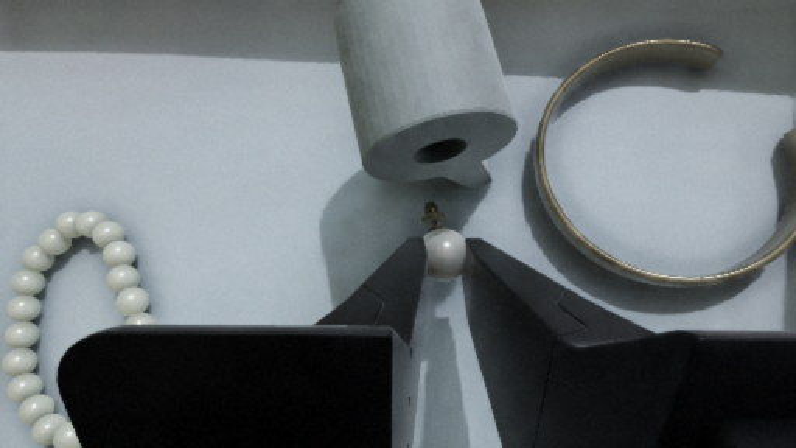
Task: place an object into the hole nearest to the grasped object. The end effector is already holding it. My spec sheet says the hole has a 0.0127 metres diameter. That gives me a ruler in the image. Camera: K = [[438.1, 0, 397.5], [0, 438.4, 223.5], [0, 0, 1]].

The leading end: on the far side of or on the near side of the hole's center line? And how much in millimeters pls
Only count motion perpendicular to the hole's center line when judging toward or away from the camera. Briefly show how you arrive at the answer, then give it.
Leading end at [429, 202], hole at [440, 152]
Gap along the axis ≈ 6.9 mm
Pushed straight in, it lands at [423, 177]
Its miss has a component of 20.5 px to the far side
Scale that way ≈ 1.38 px/mm
Offset = 20.5 / 1.38 = 14.9 mm
Answer: Far side, 14.9 mm
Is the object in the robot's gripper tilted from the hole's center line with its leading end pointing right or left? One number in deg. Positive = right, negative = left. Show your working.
Leading end at [429, 202]
20 mm back along its center line: [449, 278]
If it were straight, that would be at [448, 279]
The difference has a component of 2.1 px right
At about 4.11 px/mm, that's 2.1 / 4.11 = 0.5 mm
Its tail end leans asin(0.5 / 20) = 1° that way, so its leading end points left
Answer: -1
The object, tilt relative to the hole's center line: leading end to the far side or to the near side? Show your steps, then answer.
If it were straight, the object would be seen about 75° from end-on
It's seen about 71° from end-on
Its tail end leans 75 - 71 = 4° to the near side, so its leading end points to the far side
Answer: Far side
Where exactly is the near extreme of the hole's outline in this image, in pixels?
[438, 141]
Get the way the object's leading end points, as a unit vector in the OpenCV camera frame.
[-0.23, -0.93, 0.30]
